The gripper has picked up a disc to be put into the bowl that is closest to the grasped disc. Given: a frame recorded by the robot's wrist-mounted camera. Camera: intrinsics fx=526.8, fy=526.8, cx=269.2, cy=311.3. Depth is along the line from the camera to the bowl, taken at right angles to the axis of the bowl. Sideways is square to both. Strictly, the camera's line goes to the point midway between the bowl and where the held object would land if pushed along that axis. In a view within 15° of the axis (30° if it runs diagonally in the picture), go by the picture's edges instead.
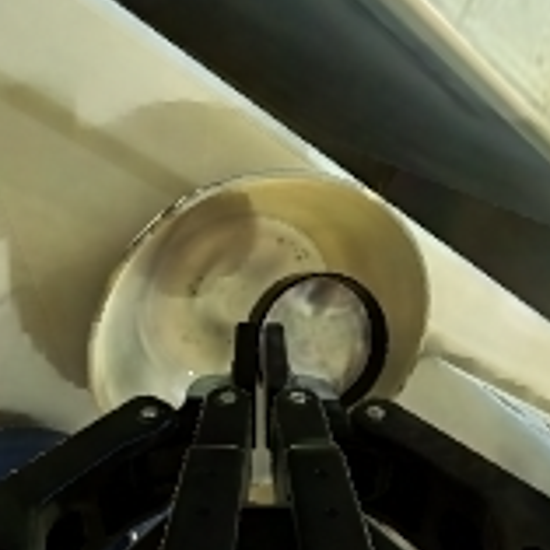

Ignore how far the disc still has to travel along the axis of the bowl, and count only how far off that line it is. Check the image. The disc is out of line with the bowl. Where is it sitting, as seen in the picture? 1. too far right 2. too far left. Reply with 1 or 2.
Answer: 1
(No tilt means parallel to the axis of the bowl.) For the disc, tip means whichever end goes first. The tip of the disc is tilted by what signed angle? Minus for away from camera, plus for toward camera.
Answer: -16°
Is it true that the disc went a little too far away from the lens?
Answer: No
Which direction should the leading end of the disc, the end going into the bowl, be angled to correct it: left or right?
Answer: right
